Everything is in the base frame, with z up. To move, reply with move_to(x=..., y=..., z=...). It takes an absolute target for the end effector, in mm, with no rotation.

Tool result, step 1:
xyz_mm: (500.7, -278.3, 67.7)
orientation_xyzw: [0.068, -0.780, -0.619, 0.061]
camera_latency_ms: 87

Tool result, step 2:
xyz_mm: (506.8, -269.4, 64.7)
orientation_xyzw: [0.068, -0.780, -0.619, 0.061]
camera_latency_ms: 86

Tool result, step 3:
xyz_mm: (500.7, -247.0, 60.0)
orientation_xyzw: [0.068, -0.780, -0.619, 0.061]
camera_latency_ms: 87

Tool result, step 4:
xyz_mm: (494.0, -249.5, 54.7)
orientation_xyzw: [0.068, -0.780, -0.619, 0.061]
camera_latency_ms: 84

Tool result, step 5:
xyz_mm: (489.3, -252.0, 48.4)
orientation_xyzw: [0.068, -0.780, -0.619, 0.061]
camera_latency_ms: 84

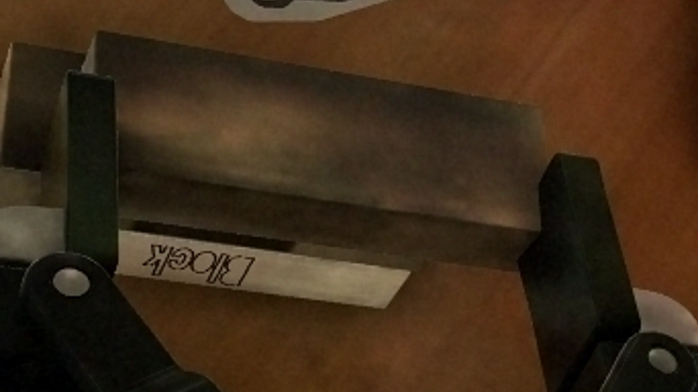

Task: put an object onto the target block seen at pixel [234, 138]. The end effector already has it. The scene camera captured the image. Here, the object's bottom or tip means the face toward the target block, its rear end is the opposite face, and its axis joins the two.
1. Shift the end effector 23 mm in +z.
move_to(x=489.3, y=-252.0, z=71.4)
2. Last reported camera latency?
84 ms
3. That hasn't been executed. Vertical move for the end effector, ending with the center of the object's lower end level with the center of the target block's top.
move_to(x=489.3, y=-252.0, z=41.4)
